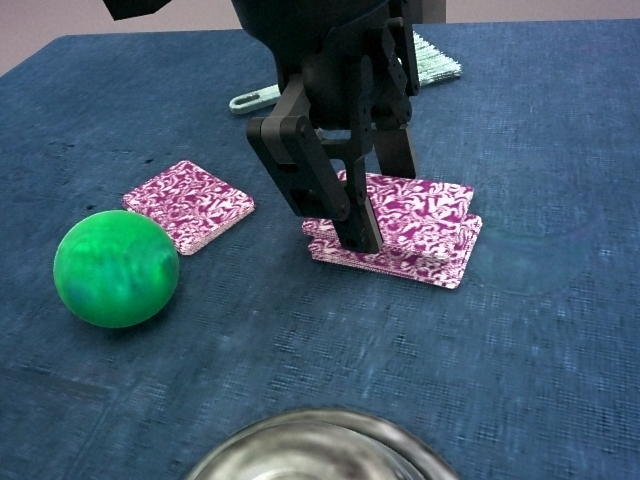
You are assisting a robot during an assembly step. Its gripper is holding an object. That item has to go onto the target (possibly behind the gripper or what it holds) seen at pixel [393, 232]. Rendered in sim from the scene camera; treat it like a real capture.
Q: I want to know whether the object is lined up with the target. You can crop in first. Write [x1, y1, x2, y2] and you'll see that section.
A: [220, 100, 490, 370]
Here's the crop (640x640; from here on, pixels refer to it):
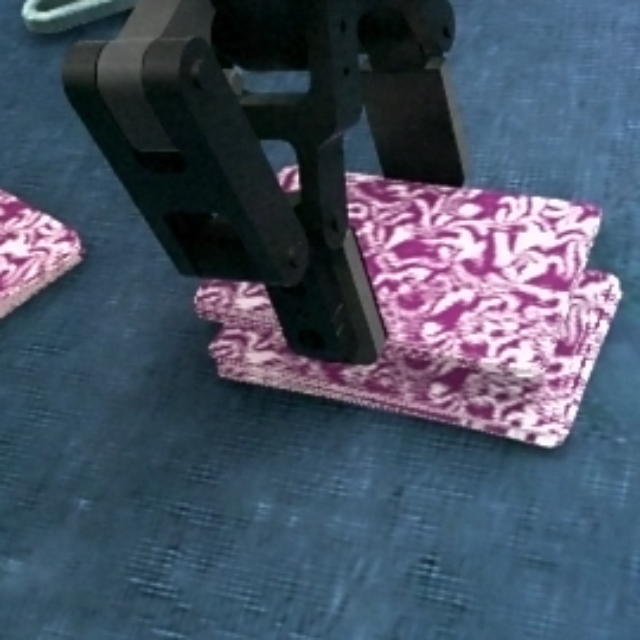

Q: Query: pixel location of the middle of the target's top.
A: (410,315)

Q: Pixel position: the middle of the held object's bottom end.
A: (398,268)

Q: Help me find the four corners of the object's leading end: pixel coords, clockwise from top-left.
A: (283,179), (603,217), (543,382), (194,319)

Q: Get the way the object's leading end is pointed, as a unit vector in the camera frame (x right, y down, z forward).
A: [0.19, 0.71, 0.68]

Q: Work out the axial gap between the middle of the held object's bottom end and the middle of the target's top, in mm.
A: 11.2 mm

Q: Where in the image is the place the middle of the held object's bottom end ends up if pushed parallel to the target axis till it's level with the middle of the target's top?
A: (401,301)

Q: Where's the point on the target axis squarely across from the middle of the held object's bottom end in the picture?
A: (408,282)

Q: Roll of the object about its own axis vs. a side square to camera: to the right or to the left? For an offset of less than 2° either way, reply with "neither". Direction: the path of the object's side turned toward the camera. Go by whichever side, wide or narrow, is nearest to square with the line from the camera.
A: left

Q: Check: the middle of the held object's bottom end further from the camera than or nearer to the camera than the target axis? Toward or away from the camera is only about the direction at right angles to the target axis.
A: further

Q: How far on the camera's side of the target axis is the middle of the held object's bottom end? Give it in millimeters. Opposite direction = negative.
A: -5.5

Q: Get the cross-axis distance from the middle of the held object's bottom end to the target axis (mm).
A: 5.8 mm
